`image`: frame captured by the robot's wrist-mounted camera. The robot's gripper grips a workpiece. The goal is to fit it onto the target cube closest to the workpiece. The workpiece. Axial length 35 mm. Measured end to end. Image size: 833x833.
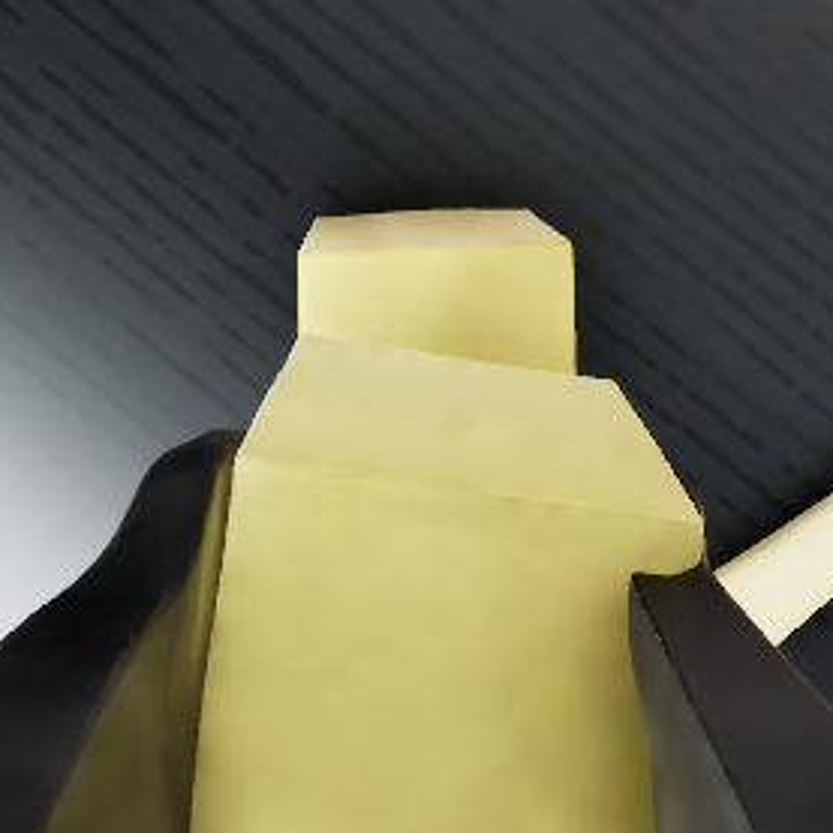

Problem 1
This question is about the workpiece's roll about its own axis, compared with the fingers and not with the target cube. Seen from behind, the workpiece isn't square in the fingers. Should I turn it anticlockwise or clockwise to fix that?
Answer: anticlockwise

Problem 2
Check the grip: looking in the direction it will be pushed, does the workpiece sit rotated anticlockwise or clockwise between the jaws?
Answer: It sits rotated clockwise between the jaws.

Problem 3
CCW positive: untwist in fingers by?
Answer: +9°

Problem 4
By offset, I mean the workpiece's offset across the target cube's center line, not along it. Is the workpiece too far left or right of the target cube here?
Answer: left

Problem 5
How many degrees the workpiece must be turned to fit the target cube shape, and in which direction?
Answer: 10° counterclockwise

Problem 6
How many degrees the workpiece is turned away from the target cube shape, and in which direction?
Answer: 10° clockwise

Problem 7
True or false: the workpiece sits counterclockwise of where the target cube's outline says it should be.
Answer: False.

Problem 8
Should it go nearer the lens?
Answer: Yes

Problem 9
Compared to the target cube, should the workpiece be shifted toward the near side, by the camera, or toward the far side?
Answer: Toward the near side, 8.3 mm.

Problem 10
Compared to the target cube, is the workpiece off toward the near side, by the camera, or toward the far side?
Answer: Toward the far side, 8.3 mm.
